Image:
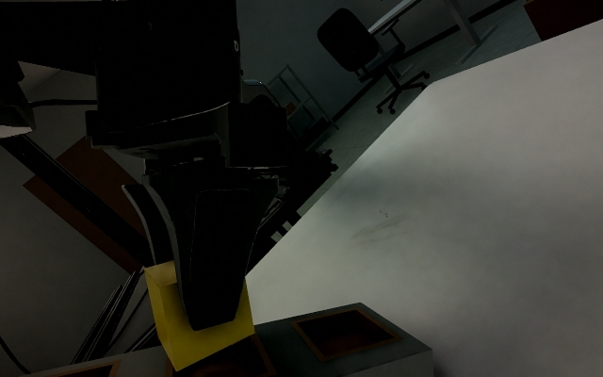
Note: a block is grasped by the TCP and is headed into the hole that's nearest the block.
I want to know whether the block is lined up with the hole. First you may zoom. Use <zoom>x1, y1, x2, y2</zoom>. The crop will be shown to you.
<zoom>100, 137, 340, 377</zoom>
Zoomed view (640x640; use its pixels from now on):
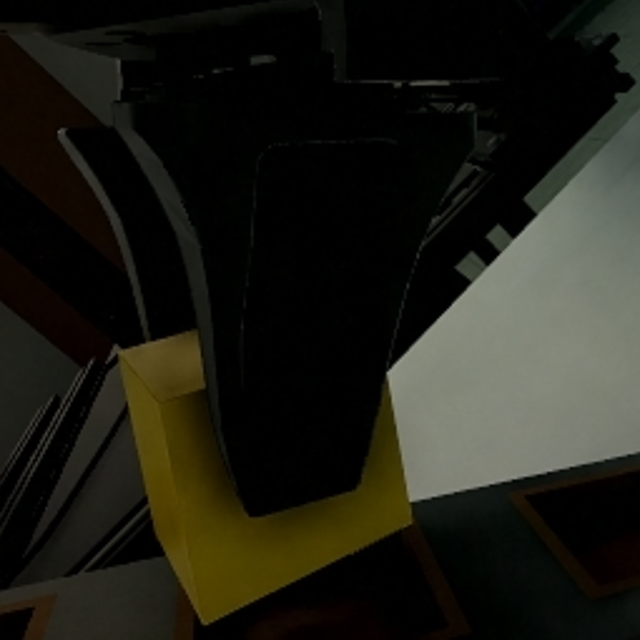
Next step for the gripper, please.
Tilt the block's rear end 6 deg to the right and 3 deg away from the viewer, pivoting on its leading end. Turn it 14 deg clockwise, as seen from its rear end. Shift the block 0.5 cm to the right and 0.3 cm toward the viewer. Then slide it straight in.
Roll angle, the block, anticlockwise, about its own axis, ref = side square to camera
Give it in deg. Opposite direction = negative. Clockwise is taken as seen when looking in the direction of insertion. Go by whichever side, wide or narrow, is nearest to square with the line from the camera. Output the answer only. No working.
13
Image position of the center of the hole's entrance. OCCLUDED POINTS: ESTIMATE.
(313, 596)
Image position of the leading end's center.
(280, 529)
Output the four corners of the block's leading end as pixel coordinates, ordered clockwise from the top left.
(155, 534), (336, 458), (413, 523), (203, 627)
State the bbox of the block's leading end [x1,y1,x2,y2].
[155, 458, 413, 627]
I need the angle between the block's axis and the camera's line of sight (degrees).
63 deg
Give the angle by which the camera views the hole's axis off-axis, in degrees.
62 deg
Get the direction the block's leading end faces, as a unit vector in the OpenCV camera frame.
[0.14, 0.98, 0.11]
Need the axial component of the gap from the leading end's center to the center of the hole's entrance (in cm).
1.3 cm
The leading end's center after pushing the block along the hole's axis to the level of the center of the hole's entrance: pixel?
(284, 593)
